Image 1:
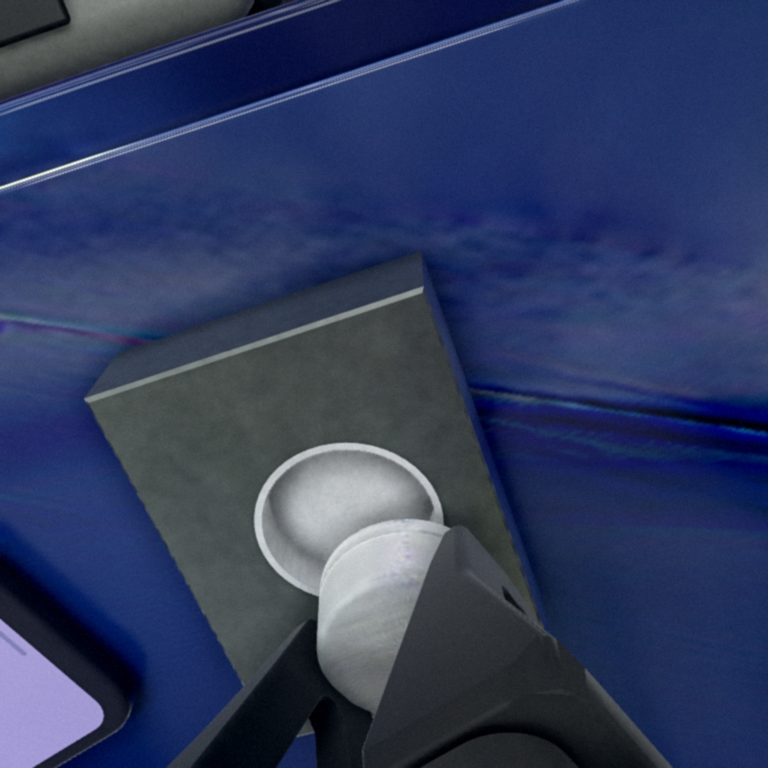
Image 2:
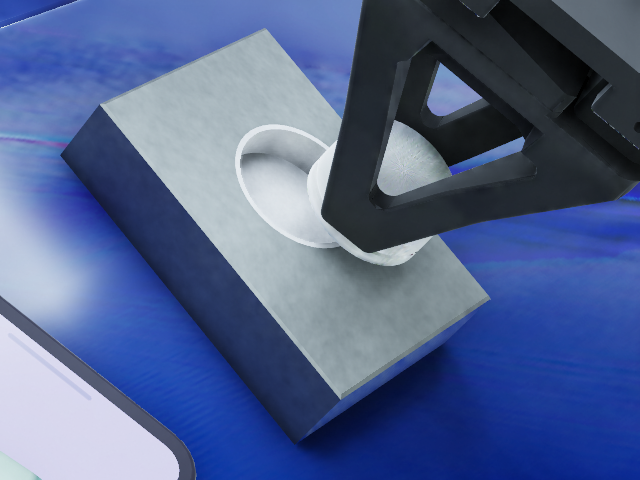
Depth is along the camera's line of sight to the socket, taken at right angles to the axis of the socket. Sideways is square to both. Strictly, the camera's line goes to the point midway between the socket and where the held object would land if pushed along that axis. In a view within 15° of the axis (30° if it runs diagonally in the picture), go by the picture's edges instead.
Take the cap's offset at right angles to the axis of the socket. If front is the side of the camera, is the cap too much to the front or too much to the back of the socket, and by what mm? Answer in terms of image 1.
Too much to the back, 10.2 mm.
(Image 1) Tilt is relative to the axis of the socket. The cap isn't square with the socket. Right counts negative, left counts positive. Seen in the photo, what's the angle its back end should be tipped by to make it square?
2°
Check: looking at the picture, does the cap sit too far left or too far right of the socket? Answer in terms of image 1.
Too far right
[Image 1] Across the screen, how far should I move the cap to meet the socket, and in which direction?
10.7 mm to the left
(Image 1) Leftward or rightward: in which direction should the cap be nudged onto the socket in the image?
Leftward
